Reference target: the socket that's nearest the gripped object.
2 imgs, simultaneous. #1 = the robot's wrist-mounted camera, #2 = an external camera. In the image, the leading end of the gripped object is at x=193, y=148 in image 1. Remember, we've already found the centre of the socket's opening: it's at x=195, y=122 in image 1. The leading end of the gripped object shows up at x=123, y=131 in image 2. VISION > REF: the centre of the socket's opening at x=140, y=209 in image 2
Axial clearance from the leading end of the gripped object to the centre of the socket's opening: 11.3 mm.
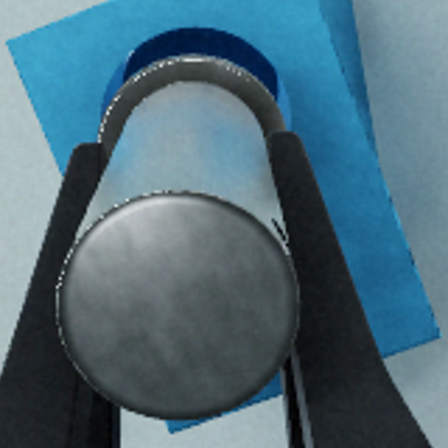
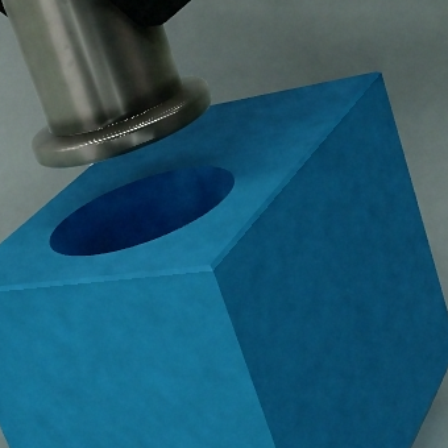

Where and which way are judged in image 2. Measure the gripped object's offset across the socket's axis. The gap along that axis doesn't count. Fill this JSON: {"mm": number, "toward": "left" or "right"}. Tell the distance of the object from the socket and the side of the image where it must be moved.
{"mm": 1.6, "toward": "left"}

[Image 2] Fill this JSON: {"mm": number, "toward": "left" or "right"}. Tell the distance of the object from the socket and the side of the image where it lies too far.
{"mm": 1.6, "toward": "right"}

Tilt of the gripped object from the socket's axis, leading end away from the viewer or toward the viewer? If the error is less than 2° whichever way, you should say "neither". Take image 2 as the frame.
neither

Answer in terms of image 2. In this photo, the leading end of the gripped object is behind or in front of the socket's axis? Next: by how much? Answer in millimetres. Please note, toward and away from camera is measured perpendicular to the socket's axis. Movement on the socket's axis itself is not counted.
Behind, 1.0 mm

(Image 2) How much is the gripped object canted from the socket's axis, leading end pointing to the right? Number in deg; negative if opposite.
-1
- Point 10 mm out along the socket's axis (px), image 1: x=194, y=133
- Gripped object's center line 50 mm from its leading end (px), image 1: x=182, y=256
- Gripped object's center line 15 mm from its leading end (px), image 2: x=88, y=30
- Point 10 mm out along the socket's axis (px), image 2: x=116, y=146
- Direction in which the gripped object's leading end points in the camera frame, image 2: [0.35, 0.88, 0.32]
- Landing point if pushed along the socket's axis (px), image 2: x=150, y=203
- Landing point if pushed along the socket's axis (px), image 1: x=195, y=135

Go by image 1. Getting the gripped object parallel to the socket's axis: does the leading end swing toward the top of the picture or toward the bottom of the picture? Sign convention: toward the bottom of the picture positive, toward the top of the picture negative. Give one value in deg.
1

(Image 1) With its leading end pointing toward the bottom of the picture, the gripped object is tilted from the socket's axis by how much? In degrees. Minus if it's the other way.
-1
